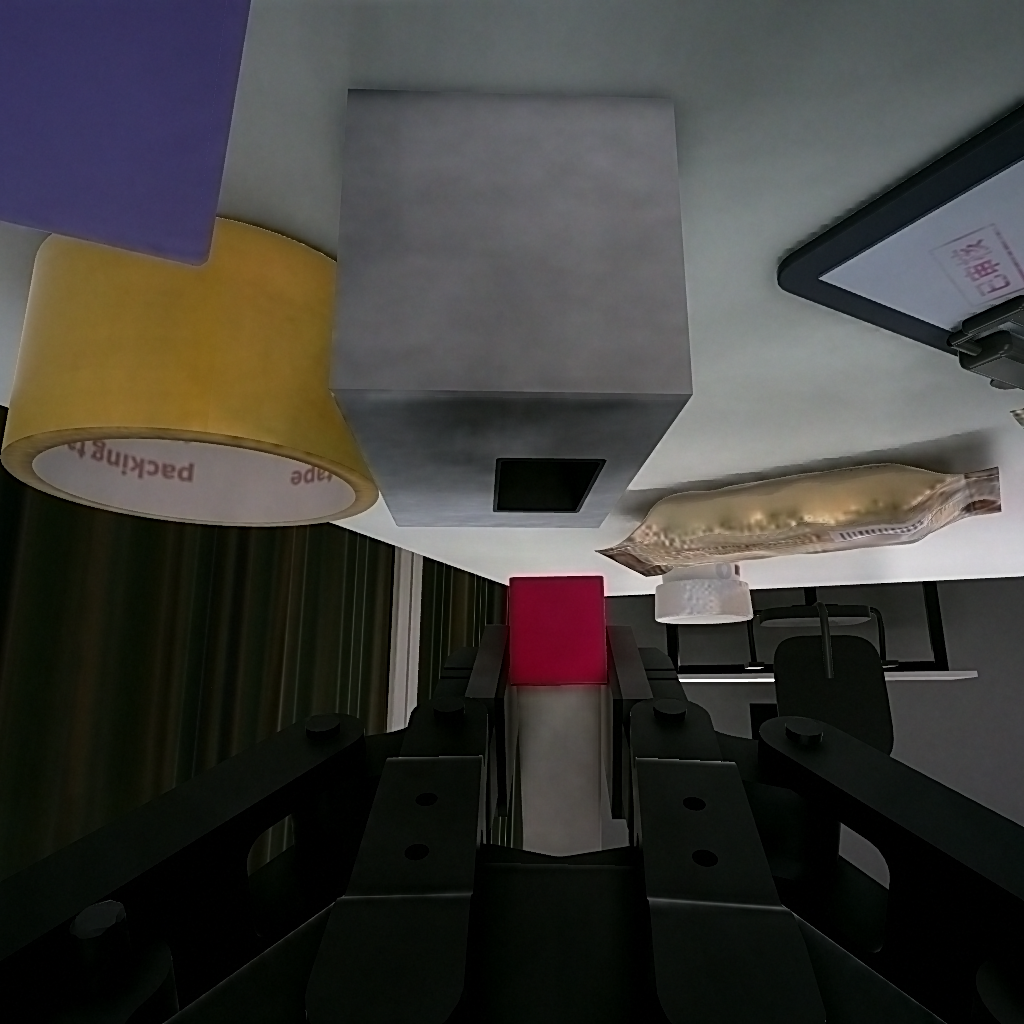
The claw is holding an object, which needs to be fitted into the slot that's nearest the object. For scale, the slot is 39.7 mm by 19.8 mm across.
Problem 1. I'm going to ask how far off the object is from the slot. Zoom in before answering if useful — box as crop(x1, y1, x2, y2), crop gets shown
crop(340, 350, 920, 930)
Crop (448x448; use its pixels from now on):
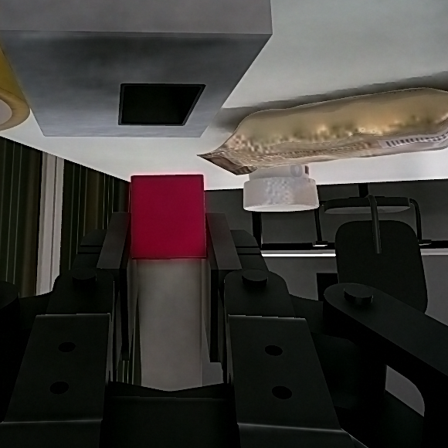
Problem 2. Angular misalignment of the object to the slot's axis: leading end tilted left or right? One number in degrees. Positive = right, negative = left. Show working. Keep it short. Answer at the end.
Leading end at [167, 184]
30 mm back along its center line: [169, 300]
If it were straight, that would be at [169, 300]
The difference has a component of 0.8 px right
At about 3.89 px/mm, that's 0.8 / 3.89 = 0.2 mm
Its back end leans asin(0.2 / 30) = 0° that way
So: 0
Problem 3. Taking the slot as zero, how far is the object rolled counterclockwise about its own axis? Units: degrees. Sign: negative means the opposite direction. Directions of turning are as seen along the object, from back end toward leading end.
6
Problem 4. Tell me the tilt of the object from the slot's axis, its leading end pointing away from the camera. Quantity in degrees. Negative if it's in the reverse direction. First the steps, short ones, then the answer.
If it were straight, the object would be seen about 82° from end-on
It's seen about 83° from end-on
Its back end leans 83 - 82 = 1° away from the camera, so its leading end points toward the camera
So: -1
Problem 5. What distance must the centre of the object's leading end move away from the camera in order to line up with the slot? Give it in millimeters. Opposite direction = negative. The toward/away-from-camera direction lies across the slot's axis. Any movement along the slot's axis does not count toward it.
6.1
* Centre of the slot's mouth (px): [156, 107]
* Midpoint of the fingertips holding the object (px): [168, 256]
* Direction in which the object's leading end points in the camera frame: [-0.01, -0.97, 0.22]
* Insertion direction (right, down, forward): [0.00, -0.97, 0.24]
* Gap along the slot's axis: 23.3 mm
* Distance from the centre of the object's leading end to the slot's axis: 6.6 mm
